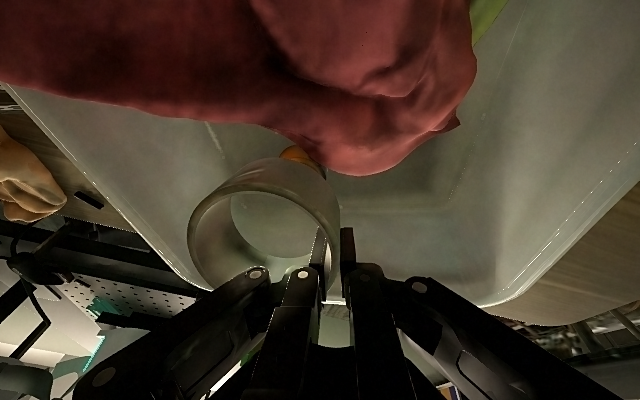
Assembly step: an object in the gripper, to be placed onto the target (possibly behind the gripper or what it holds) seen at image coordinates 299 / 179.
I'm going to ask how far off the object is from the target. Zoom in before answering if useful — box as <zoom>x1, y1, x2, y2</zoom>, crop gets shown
<zoom>140, 80, 370, 310</zoom>
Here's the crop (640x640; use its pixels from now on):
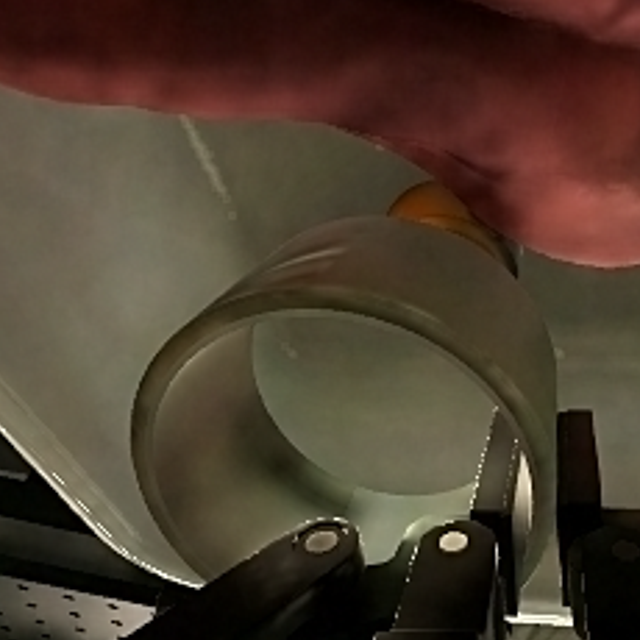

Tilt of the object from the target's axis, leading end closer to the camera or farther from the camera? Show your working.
If it were straight, the object would be seen about 48° from end-on
It's seen about 33° from end-on
Its rear end leans 48 - 33 = 15° closer to the camera, so its leading end points farther from the camera
Answer: farther

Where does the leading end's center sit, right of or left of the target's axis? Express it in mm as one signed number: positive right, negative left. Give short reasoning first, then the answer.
Leading end at (394, 378), target at (442, 277)
Gap along the axis ≈ 46.6 mm
Pushed straight on, it lands at (426, 272)
Its miss has a component of 16.6 px left
Scale that way ≈ 3.21 px/mm
Offset = 16.6 / 3.21 = 5.2 mm
Answer: -5.2

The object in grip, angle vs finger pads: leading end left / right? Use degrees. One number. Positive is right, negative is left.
0

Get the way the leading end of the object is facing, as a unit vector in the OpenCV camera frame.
[0.08, -0.44, 0.90]

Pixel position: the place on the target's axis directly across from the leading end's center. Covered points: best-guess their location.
(413, 384)
